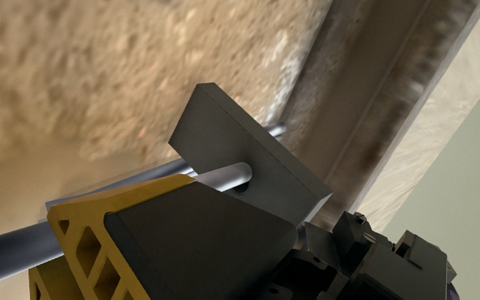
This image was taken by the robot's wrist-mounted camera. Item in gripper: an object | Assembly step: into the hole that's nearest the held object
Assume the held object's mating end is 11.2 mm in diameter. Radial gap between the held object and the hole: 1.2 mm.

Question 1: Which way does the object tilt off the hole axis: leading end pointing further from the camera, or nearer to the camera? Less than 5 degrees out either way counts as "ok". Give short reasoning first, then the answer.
If it were straight, the object would be seen about 38° from end-on
It's seen about 29° from end-on
Its tail end leans 38 - 29 = 9° nearer to the camera, so its leading end points further from the camera
Answer: Further

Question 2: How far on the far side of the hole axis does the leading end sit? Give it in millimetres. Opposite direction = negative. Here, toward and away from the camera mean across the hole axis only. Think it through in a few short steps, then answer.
Leading end at [242, 172], hole at [238, 181]
Gap along the axis ≈ 1.0 mm
Pushed straight in, it lands at [244, 171]
Its miss has a component of 8.1 px nearer to the camera
Scale that way ≈ 1.39 px/mm
Offset = 8.1 / 1.39 = 5.8 mm
Answer: -5.8

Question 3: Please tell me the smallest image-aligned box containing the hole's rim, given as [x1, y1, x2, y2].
[229, 169, 248, 192]

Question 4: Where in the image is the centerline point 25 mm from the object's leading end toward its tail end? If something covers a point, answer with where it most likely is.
[220, 180]

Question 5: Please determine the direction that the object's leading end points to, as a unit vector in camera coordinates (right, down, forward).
[0.46, -0.11, 0.88]

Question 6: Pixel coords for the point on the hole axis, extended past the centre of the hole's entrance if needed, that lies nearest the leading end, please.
[237, 181]
